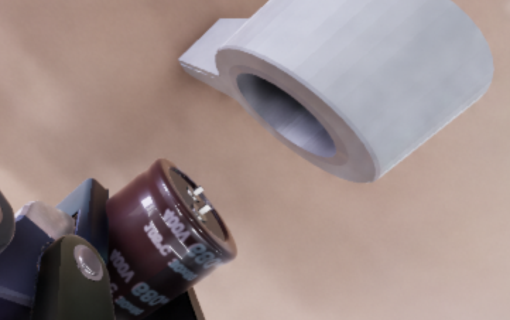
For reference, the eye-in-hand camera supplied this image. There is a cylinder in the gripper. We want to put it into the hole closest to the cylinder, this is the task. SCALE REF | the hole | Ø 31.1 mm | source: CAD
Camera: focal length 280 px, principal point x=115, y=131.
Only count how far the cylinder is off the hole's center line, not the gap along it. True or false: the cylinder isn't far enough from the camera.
True
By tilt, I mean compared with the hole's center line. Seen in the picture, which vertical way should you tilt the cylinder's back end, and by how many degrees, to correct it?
Down, 4°
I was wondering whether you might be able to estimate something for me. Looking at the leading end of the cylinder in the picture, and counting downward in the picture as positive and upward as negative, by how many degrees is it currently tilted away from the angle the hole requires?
+4°
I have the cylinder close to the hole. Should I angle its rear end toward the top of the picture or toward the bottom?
Bottom
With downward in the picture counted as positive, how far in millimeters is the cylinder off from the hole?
+2.9 mm
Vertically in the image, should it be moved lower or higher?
Higher
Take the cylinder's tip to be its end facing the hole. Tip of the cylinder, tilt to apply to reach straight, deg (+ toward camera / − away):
-7°
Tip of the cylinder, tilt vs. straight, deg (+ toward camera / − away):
7°
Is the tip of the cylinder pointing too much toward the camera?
Yes
